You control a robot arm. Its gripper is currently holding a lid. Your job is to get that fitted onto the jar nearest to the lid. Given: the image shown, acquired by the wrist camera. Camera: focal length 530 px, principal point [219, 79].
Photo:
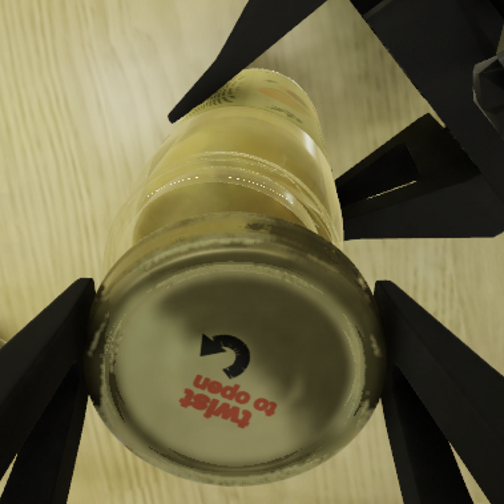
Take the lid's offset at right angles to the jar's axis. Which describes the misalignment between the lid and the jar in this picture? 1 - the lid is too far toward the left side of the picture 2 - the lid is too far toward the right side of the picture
2
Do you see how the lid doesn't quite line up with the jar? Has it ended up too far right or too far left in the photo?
It's ended up too far right.
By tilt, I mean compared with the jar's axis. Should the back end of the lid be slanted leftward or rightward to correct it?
It should be slanted leftward.
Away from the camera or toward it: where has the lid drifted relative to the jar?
Away from it
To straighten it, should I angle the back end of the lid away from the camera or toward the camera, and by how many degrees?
Toward the camera, 5.1 degrees
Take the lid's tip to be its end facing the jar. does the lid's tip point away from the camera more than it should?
no
